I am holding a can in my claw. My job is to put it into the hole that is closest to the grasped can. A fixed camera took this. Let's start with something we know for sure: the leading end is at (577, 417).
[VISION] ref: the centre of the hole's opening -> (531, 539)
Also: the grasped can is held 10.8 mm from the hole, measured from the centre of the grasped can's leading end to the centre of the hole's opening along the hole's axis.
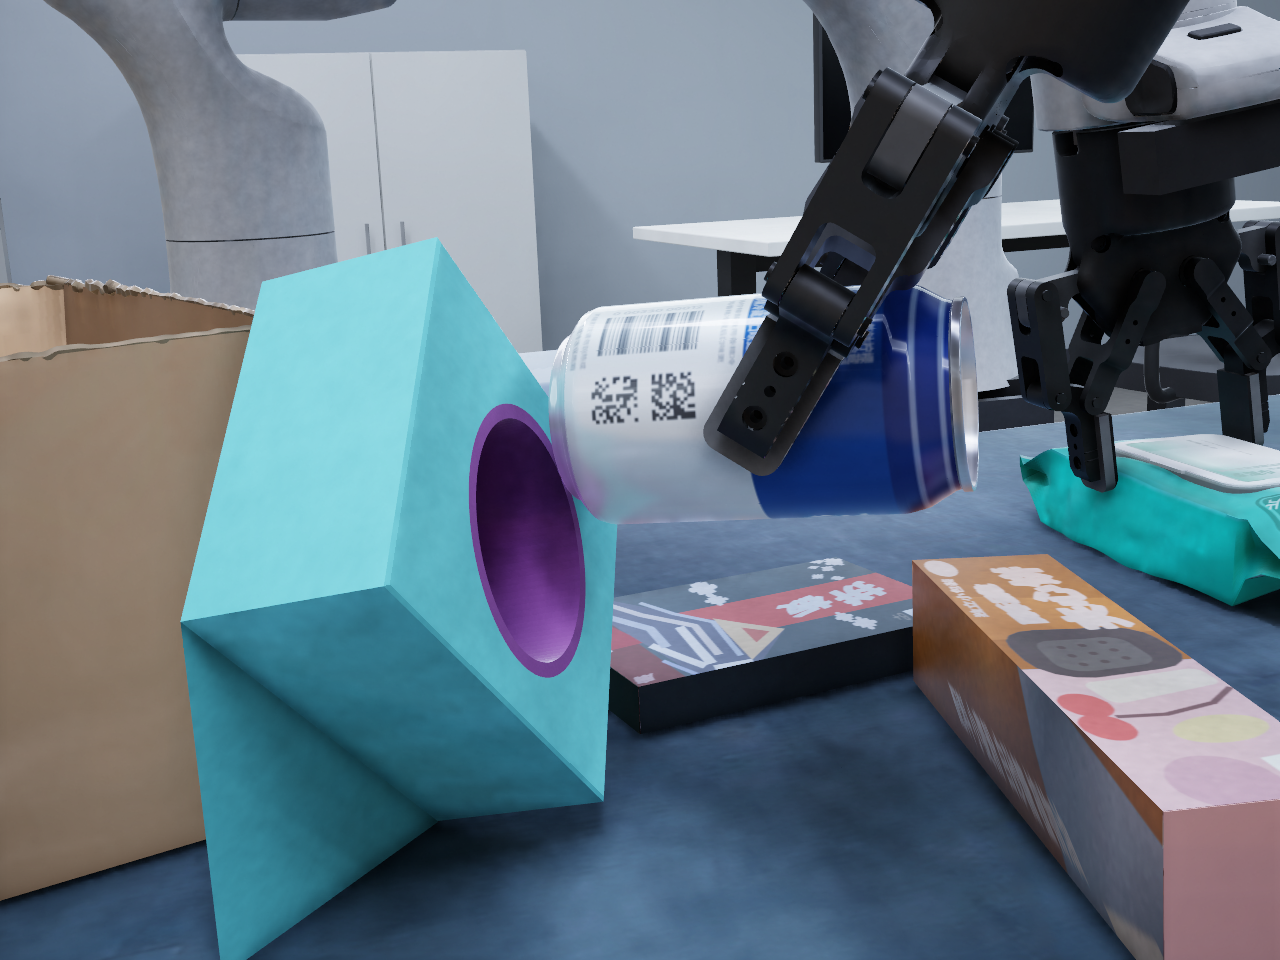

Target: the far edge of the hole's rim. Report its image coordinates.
(574, 526)
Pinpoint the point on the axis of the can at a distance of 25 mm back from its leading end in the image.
(658, 412)
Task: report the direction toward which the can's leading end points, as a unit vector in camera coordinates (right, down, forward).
[-0.95, 0.04, 0.30]
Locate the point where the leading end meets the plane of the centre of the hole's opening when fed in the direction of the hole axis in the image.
(543, 424)
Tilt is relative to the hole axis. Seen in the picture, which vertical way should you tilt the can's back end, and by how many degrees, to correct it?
Up, 8°
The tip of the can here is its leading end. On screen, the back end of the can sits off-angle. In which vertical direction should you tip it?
Up
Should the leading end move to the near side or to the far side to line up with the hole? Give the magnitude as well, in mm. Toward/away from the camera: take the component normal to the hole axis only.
25.9 mm to the near side
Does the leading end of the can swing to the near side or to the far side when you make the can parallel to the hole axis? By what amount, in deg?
0°
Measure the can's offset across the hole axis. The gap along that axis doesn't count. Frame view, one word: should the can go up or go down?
down
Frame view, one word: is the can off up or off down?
up
